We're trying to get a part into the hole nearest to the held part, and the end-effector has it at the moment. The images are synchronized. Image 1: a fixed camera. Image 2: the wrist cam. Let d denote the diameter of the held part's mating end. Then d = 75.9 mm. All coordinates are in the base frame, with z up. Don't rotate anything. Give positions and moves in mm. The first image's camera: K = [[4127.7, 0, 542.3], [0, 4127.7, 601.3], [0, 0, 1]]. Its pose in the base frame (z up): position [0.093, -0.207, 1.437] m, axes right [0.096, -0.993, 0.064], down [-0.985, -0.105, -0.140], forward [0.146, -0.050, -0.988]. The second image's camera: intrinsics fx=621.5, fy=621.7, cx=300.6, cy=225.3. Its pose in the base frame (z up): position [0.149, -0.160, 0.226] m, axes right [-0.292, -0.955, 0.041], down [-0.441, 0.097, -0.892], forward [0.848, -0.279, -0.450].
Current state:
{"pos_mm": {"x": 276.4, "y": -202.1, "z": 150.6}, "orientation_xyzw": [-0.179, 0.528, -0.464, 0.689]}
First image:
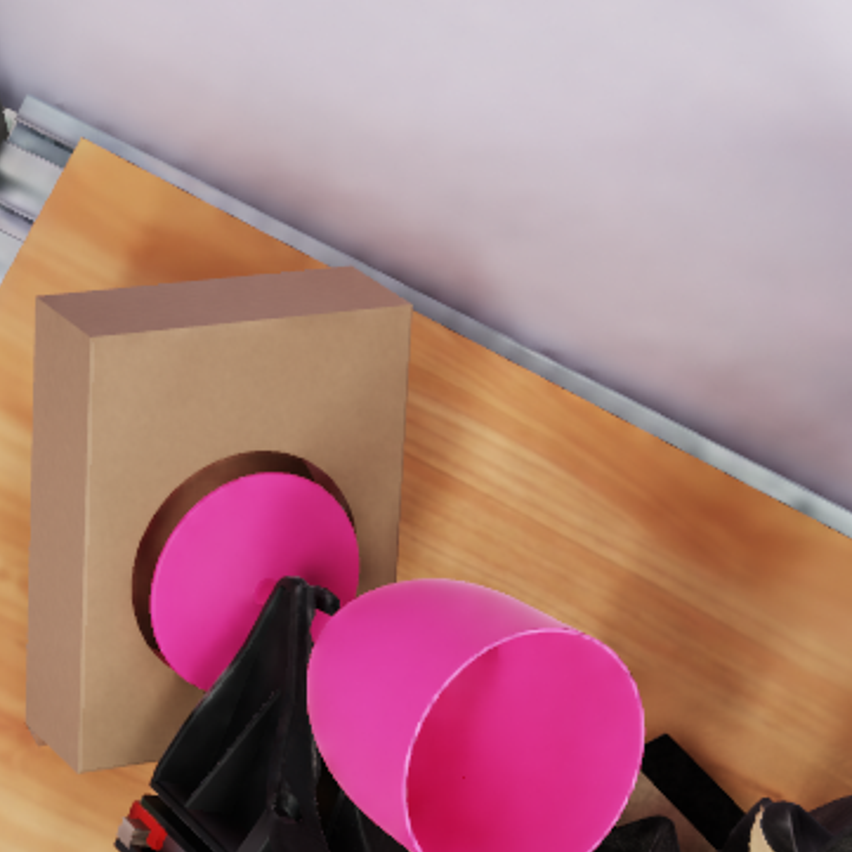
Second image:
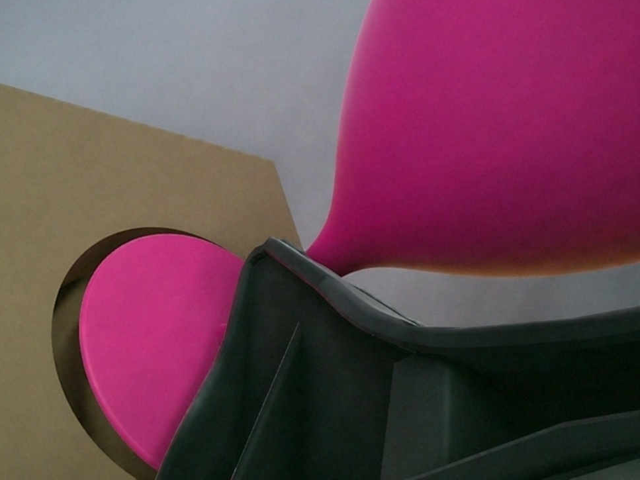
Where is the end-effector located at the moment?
{"x": 276.4, "y": -202.1, "z": 150.6}
